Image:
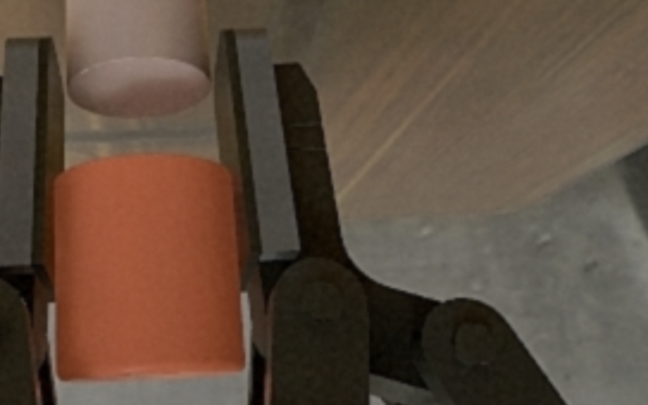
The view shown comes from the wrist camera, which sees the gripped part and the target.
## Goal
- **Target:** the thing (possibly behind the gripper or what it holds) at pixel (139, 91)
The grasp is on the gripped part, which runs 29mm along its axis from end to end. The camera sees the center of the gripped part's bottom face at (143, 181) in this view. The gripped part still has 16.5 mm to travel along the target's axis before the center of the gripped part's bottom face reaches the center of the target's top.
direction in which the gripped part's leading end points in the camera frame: [-0.05, -0.94, 0.32]
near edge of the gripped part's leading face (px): (142, 153)
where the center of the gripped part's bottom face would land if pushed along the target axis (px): (139, 83)
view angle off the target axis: 66 degrees
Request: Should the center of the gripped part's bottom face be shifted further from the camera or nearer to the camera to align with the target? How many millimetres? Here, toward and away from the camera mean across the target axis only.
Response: further, 3.1 mm
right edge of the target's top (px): (212, 88)
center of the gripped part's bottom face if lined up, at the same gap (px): (143, 187)
